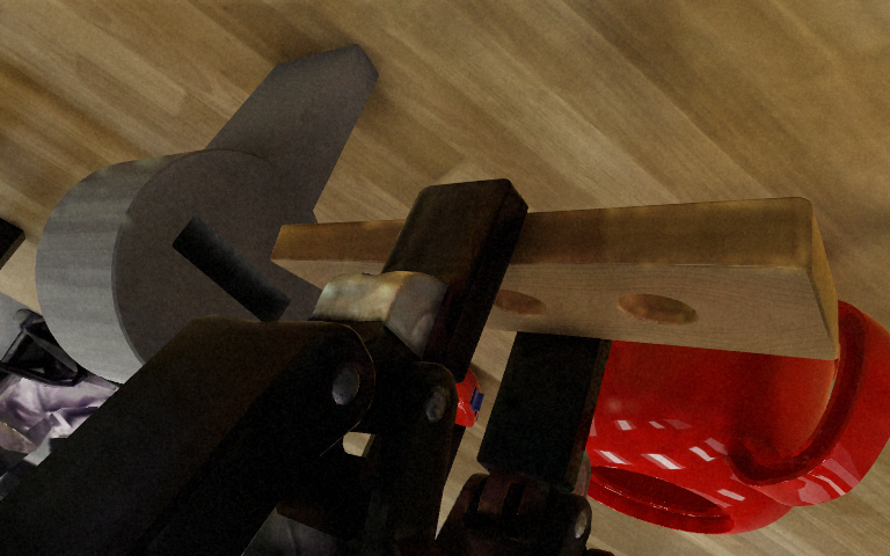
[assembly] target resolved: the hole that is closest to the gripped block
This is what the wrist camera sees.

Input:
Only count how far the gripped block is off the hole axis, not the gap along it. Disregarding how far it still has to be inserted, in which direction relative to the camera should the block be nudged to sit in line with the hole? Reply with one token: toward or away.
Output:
toward
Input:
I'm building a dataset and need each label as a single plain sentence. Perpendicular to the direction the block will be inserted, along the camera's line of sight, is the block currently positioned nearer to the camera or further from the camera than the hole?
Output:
It is positioned further from the camera.
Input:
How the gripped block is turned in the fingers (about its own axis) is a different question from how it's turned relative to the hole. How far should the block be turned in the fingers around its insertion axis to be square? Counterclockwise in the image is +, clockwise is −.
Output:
-10.5°
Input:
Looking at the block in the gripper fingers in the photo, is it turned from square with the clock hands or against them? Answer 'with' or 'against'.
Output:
against
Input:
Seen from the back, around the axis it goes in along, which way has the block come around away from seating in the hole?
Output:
Counterclockwise
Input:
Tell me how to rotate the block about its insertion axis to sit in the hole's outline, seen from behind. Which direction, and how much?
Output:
Clockwise, 12.5 degrees
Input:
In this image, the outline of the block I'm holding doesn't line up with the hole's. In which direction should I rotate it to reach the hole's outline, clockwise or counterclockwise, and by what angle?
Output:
Clockwise, 12.5°.
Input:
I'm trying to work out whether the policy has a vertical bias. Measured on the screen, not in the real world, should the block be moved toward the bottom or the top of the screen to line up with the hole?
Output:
Bottom
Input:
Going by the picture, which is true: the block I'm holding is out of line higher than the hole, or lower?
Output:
higher
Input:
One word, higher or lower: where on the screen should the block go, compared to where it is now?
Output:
lower
